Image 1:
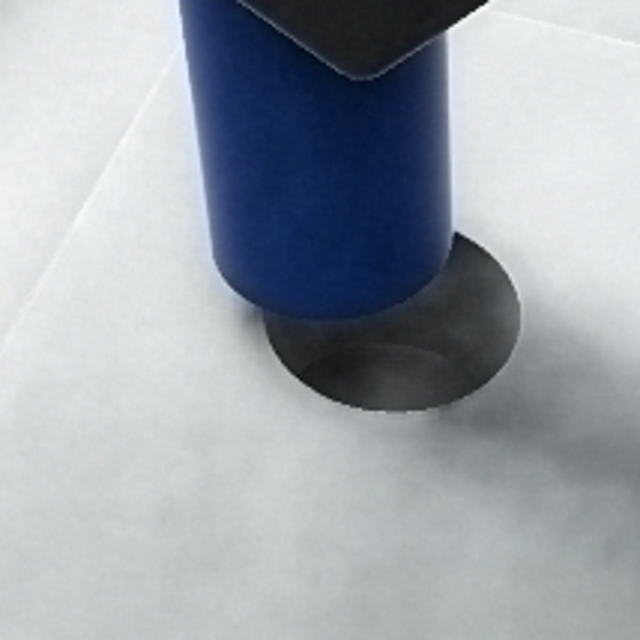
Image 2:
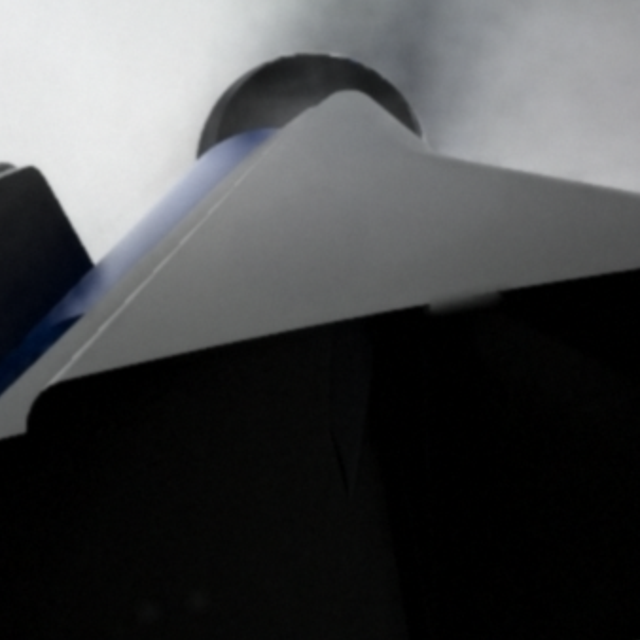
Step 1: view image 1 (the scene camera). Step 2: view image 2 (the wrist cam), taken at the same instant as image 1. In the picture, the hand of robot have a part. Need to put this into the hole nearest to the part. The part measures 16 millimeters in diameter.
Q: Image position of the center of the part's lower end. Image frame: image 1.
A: [331, 239]
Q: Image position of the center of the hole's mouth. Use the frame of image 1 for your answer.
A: [391, 310]
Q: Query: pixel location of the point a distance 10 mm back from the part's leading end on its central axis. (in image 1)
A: [322, 125]
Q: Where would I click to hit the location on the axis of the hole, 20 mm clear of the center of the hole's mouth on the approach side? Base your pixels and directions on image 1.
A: [400, 93]
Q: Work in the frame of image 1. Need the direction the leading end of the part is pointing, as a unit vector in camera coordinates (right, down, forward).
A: [0.10, 0.71, 0.70]
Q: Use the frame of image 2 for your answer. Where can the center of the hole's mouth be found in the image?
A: [310, 168]
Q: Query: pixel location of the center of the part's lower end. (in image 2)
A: [277, 236]
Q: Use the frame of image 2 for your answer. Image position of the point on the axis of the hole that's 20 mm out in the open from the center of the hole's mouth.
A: [300, 198]
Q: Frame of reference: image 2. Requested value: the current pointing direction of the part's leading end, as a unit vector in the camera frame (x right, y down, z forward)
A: [0.19, -0.19, 0.96]
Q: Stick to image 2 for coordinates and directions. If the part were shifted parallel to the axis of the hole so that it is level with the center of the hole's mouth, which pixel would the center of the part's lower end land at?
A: [279, 230]
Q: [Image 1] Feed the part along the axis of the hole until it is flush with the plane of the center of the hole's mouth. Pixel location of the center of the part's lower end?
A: [331, 272]
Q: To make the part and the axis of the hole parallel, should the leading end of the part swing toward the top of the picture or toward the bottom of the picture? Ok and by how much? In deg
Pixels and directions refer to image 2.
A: Down, 5°
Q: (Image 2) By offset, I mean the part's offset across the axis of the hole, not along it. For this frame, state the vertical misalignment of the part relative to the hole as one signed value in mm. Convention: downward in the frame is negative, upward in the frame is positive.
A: -5 mm
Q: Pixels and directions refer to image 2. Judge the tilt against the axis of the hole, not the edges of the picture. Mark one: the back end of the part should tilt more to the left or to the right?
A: right
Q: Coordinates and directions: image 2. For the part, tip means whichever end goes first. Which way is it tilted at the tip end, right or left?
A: right
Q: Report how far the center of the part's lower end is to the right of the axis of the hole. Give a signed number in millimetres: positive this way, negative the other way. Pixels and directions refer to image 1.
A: -4
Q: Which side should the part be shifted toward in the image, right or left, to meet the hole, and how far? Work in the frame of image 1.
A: Right, 4 mm
